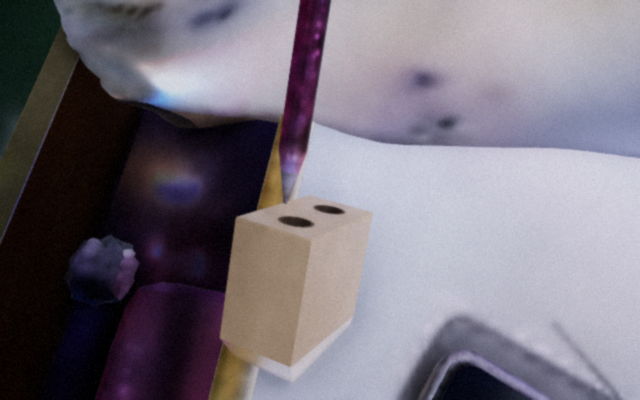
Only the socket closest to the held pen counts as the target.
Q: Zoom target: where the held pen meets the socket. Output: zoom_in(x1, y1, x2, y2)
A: zoom_in(210, 90, 360, 240)
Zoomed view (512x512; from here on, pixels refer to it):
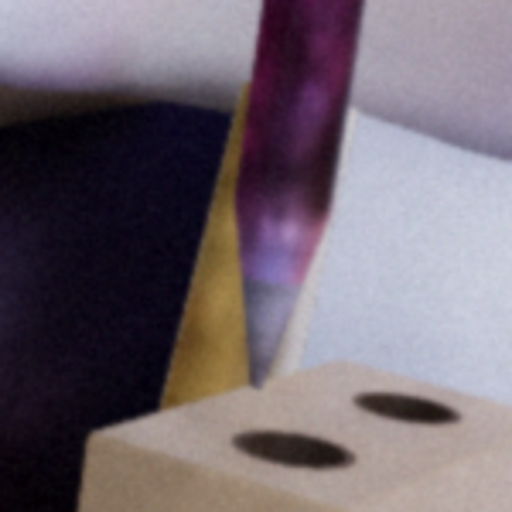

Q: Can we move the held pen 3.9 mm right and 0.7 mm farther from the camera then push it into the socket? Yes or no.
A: No. Swing the held pen's tail end 6° closer to the camera, pivoting on its leading end. Then make that move, and guide it straight in.
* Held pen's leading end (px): (256, 387)
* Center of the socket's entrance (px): (294, 449)
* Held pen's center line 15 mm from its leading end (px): (283, 206)
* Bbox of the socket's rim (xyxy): [241, 433, 345, 466]
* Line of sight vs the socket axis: 74°
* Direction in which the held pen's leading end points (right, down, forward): [-0.15, 0.98, 0.13]
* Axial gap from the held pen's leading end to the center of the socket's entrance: 4.9 mm
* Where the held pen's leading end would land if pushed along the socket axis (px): (247, 444)
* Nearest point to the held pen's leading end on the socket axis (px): (303, 393)
